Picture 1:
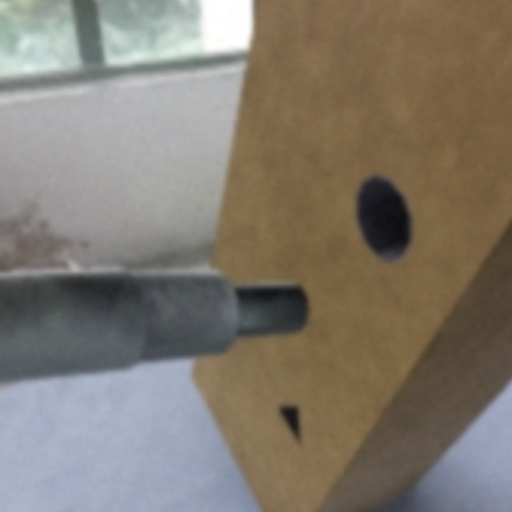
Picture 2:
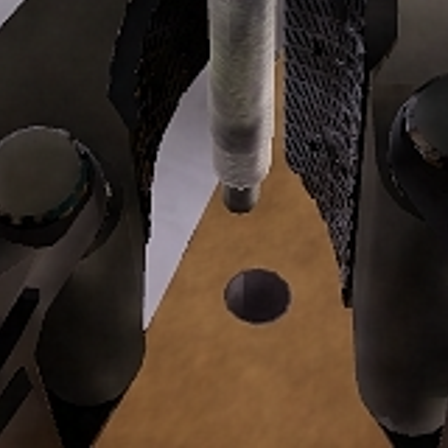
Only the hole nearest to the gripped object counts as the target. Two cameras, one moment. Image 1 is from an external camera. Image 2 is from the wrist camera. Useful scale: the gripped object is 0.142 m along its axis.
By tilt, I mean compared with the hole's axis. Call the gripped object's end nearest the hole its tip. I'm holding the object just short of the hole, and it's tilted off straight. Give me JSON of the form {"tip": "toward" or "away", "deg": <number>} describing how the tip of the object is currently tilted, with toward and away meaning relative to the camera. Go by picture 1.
{"tip": "away", "deg": 11}
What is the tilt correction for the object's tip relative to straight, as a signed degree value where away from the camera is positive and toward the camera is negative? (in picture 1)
-11°
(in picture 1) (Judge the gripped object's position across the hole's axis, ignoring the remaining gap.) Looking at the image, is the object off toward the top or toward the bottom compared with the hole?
It's off toward the bottom of the image.
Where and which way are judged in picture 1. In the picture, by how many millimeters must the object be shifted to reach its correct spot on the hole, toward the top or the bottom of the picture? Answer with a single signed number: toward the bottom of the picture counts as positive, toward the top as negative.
-6.9 mm
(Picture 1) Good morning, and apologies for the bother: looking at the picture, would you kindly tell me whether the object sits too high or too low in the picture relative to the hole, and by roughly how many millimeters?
Too low, by 6.9 mm
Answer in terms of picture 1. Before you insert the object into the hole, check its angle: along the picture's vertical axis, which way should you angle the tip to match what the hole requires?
Up
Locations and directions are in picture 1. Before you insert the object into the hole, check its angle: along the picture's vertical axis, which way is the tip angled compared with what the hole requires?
Down
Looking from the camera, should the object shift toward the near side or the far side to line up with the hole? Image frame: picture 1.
Near side
